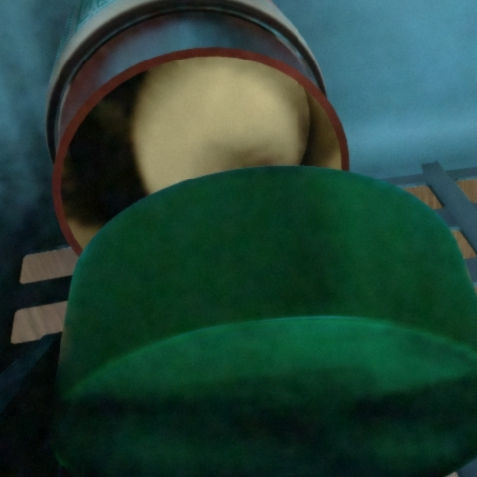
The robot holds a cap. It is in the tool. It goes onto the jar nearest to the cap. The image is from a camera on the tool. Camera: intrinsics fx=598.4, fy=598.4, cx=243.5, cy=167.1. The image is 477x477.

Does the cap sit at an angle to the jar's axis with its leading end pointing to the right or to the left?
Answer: Right
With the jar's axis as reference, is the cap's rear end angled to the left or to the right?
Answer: Left
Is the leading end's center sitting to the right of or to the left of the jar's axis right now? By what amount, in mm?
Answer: Right, 4.9 mm
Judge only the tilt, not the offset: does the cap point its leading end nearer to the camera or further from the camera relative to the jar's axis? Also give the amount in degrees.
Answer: Nearer, 11°
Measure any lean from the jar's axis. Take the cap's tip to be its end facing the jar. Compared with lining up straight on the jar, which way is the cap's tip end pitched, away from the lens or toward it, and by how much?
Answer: Toward the lens, 11°
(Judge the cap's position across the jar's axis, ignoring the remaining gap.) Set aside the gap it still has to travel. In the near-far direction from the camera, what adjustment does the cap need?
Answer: Move it nearer the camera.
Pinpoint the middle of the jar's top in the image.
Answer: x=207, y=190
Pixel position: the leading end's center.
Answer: x=268, y=304
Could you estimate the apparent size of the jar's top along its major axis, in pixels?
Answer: 302 px
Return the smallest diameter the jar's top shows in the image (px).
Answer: 253 px
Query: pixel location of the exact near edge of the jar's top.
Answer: x=165, y=51
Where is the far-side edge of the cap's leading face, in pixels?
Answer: x=295, y=391
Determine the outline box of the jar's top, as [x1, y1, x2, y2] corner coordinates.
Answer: [51, 46, 350, 302]
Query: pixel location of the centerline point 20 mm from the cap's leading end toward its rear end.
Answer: x=278, y=418
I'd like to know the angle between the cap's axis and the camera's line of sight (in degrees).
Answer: 56°
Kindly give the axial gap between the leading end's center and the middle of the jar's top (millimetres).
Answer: 24.1 mm
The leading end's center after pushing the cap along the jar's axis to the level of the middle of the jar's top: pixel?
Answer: x=242, y=224
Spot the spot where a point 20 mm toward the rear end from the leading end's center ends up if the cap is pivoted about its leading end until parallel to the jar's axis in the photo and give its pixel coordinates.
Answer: x=298, y=399
